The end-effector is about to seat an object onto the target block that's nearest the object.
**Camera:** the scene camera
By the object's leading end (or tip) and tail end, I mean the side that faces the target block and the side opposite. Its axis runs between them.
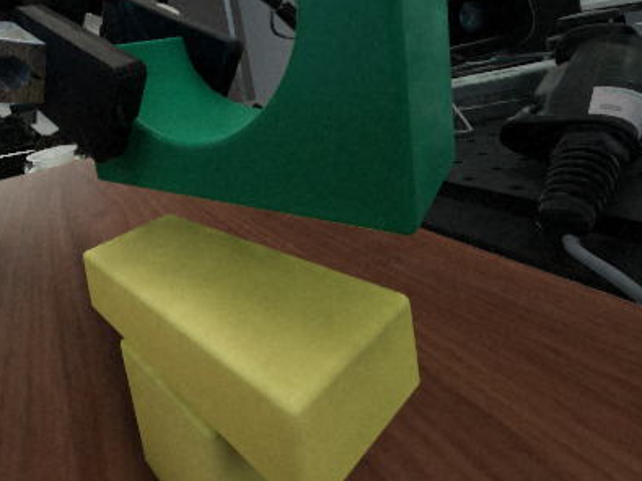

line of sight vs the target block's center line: 61°
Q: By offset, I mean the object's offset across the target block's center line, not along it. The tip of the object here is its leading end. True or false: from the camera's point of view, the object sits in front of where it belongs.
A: False
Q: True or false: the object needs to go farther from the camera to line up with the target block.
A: False
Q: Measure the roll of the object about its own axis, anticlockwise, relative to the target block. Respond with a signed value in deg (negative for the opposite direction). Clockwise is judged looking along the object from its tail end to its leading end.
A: +10
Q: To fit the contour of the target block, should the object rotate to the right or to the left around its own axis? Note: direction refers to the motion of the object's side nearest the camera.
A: left
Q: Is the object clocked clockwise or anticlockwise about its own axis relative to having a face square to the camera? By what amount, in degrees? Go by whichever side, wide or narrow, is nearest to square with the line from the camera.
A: clockwise, 33°
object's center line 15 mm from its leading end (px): (233, 99)
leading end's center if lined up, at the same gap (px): (187, 185)
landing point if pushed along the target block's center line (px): (258, 255)
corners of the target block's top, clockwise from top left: (78, 252), (169, 211), (411, 291), (292, 412)
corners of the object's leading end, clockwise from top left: (96, 181), (176, 147), (458, 162), (415, 241)
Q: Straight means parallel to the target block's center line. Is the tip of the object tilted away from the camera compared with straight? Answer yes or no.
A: yes
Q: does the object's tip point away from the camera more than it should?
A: yes
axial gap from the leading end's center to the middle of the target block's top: 17 mm
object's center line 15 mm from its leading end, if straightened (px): (230, 99)
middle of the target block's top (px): (203, 267)
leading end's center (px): (244, 173)
